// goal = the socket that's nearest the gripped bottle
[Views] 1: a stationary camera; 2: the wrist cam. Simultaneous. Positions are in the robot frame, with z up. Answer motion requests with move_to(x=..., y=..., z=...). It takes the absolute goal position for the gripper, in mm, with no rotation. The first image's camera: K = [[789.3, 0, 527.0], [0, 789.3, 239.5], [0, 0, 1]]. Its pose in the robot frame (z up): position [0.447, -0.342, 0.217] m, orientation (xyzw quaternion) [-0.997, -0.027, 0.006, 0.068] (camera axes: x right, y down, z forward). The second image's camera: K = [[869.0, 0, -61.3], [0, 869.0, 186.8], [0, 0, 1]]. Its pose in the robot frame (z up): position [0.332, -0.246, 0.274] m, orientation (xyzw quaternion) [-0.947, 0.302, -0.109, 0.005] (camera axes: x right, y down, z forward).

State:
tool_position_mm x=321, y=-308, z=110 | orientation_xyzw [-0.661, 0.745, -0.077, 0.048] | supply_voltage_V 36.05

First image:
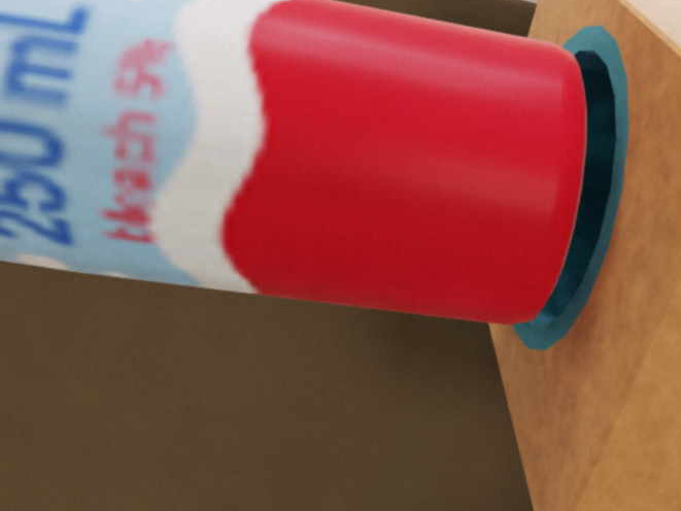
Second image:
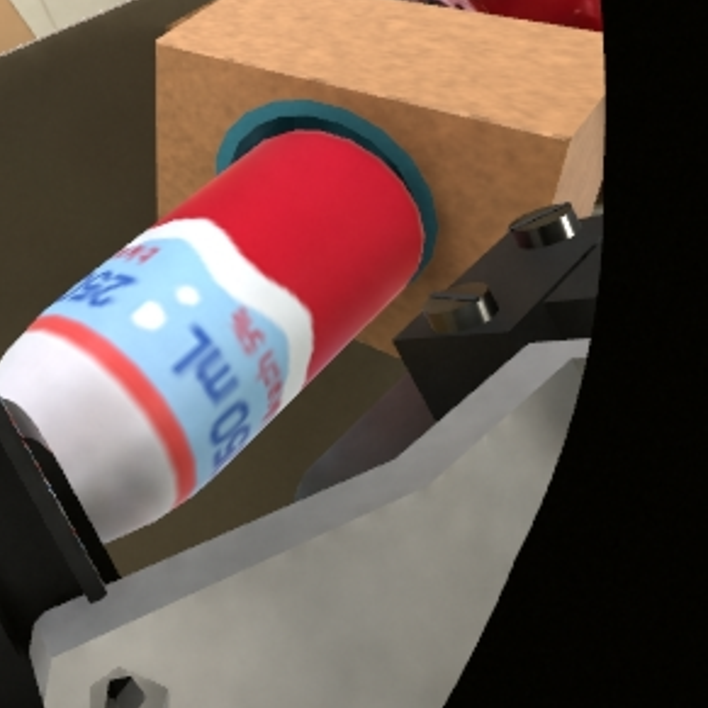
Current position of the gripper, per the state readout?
x=321, y=-308, z=110

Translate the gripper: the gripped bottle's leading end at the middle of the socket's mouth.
move_to(x=322, y=-306, z=104)

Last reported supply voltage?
36.05 V
